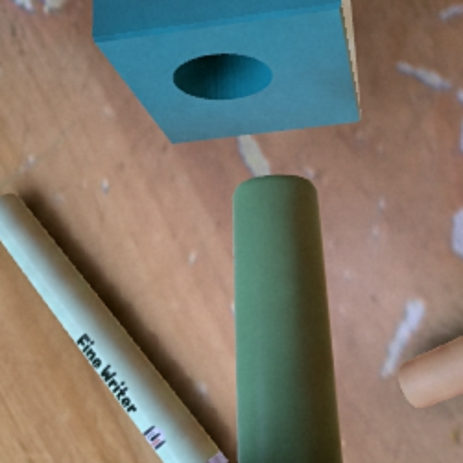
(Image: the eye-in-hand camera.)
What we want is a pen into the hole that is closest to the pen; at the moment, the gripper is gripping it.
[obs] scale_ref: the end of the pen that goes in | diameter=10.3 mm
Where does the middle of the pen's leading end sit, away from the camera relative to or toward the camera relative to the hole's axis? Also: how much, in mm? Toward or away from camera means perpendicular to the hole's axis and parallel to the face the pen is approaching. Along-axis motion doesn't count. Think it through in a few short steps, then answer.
Leading end at (274, 186), hole at (222, 78)
Gap along the axis ≈ 14.4 mm
Pushed straight in, it lands at (267, 67)
Its miss has a component of 8.5 px toward the camera
Scale that way ≈ 4.06 px/mm
Offset = 8.5 / 4.06 = 2.1 mm
Answer: Toward, 2.1 mm

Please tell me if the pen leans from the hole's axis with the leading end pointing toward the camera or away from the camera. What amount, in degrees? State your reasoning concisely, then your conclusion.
Leading end at (274, 186)
20 mm back along its center line: (285, 370)
If it were straight, that would be at (285, 370)
The difference has a component of 0.5 px toward the camera
At about 1.25 px/mm, that's 0.5 / 1.25 = 0.4 mm
Its back end leans asin(0.4 / 20) = 1° that way, so its leading end points away from the camera
Answer: Away, 1 deg

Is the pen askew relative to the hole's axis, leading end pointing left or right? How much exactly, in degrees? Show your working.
Leading end at (274, 186)
20 mm back along its center line: (285, 370)
If it were straight, that would be at (285, 370)
The difference has a component of 0.5 px left
At about 9.79 px/mm, that's 0.5 / 9.79 = 0.1 mm
Its back end leans asin(0.1 / 20) = 0° that way
Answer: 0 deg
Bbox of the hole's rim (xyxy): [172, 53, 272, 99]
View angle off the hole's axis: 63 deg
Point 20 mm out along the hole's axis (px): (229, 243)
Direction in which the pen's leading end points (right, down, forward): [-0.05, -0.95, 0.30]
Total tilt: 1 deg
